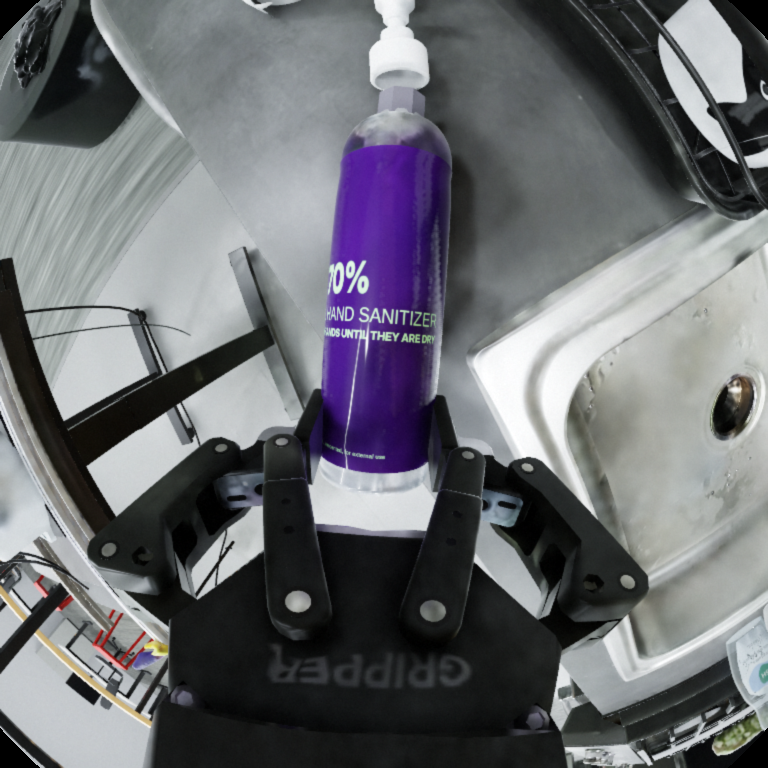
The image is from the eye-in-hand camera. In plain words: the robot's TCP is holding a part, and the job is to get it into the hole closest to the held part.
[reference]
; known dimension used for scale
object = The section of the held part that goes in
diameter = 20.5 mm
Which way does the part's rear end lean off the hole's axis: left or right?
left

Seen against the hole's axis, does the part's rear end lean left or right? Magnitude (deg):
left, 5.7°

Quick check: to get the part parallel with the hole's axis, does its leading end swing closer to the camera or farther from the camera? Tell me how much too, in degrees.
closer, 11.4°

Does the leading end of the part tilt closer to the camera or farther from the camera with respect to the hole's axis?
farther

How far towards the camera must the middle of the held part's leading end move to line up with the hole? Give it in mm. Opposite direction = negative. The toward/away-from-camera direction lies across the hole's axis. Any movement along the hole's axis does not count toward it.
+1.8

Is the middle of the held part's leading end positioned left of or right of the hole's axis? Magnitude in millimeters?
right, 0.3 mm

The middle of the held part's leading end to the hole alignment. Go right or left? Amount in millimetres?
left, 0.3 mm

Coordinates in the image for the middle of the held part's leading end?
(401, 99)

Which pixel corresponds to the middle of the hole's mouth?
(400, 80)

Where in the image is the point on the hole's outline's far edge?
(400, 91)

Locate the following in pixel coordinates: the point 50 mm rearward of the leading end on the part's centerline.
(394, 191)

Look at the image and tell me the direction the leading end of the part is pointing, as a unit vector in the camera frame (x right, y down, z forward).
[0.07, -0.98, -0.16]

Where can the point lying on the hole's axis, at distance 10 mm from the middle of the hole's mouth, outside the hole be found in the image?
(401, 98)

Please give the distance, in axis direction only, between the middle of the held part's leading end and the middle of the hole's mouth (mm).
9.6 mm

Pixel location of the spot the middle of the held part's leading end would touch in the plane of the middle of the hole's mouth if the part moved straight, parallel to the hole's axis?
(400, 82)

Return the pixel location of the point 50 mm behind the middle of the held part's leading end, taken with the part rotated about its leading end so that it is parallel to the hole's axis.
(406, 197)
